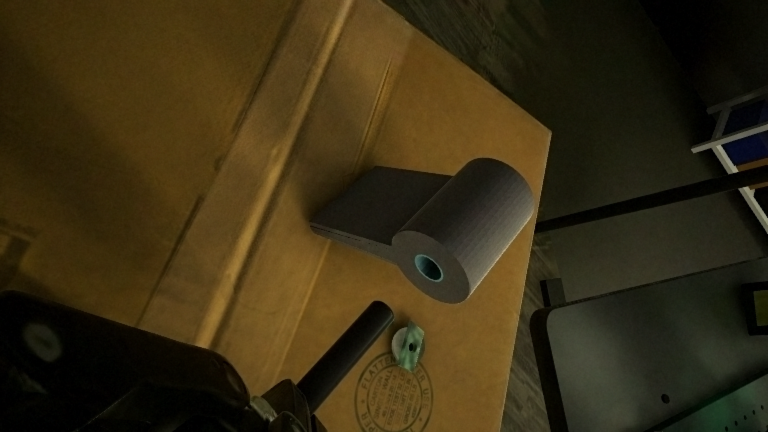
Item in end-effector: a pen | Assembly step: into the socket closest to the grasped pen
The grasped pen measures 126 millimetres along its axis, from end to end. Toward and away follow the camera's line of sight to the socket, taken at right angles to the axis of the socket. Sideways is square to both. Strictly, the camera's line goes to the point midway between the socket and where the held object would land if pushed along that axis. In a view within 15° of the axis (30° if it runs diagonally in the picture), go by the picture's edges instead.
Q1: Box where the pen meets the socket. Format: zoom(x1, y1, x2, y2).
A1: zoom(280, 210, 460, 390)
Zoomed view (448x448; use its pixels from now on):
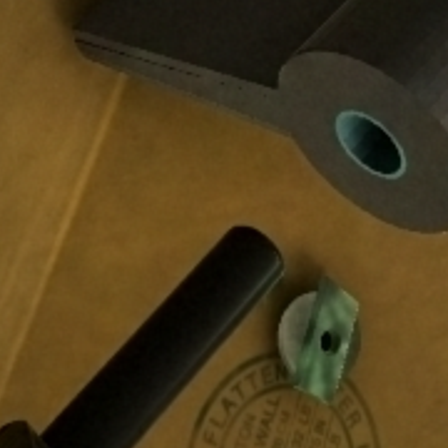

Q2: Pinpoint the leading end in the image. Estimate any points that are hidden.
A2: x=262, y=245

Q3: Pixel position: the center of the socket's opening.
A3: x=370, y=144

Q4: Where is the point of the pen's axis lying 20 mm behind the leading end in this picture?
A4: x=176, y=341

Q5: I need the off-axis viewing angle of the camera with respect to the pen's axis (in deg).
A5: 65

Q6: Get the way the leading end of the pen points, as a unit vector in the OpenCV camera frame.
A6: [0.61, -0.58, 0.55]

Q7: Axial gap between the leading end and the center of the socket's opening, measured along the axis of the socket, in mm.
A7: 28.6 mm

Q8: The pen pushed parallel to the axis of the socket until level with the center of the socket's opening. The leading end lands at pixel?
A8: x=368, y=127

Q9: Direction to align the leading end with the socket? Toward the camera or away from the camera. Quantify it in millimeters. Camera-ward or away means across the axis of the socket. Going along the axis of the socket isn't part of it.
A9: 3.9 mm away

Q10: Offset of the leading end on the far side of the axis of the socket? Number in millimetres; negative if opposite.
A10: -3.9

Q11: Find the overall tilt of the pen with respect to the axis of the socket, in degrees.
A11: 1
